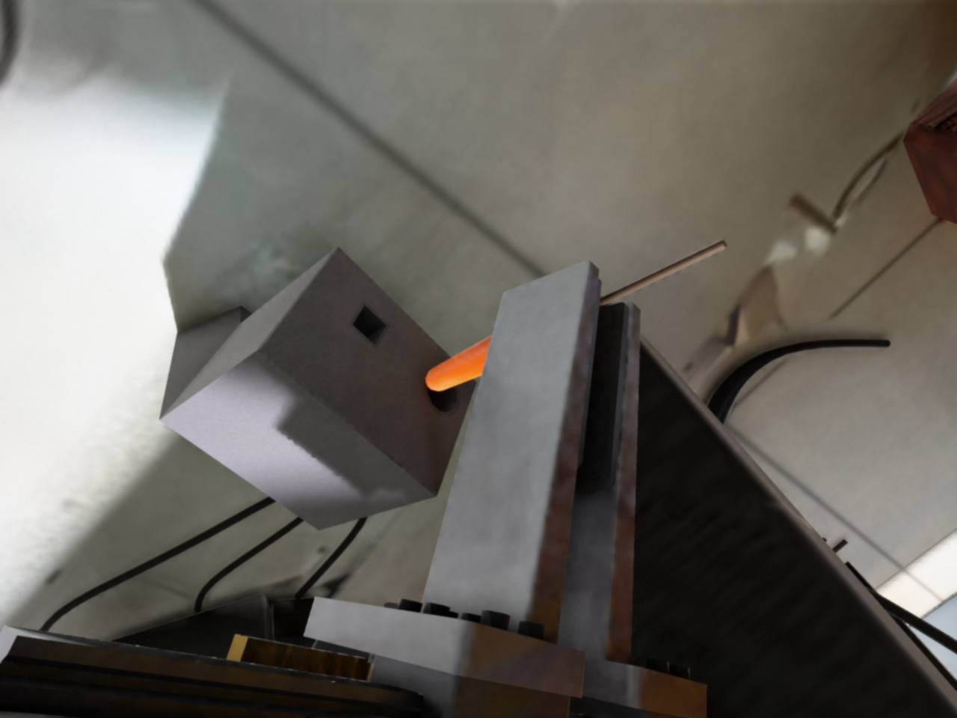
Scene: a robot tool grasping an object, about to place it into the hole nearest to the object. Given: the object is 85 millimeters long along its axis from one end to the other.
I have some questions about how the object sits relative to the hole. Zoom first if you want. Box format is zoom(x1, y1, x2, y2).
zoom(380, 320, 510, 450)
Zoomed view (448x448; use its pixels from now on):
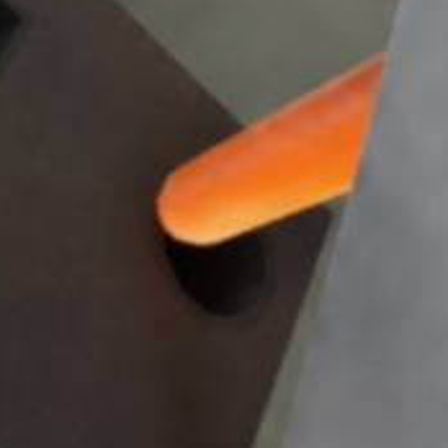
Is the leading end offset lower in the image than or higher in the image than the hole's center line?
Higher
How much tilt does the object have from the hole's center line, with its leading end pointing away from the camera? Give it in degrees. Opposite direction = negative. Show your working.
If it were straight, the object would be seen about 48° from end-on
It's seen about 49° from end-on
Its rear end leans 49 - 48 = 1° away from the camera, so its leading end points toward the camera
Answer: -1
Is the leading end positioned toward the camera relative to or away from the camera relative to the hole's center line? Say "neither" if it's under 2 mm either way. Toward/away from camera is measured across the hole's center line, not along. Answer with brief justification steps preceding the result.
Leading end at (179, 213), hole at (215, 250)
Gap along the axis ≈ 1.8 mm
Pushed straight in, it lands at (165, 219)
Its miss has a component of 33.0 px toward the camera
Scale that way ≈ 7.93 px/mm
Offset = 33.0 / 7.93 = 4.2 mm
Answer: Toward
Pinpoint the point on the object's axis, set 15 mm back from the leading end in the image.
(310, 151)
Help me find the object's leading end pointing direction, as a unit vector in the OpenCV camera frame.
[-0.73, 0.35, 0.59]
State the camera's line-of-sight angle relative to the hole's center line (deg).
49 degrees
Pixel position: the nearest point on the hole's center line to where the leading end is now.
(229, 243)
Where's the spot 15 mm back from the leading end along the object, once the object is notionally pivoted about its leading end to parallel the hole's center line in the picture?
(309, 152)
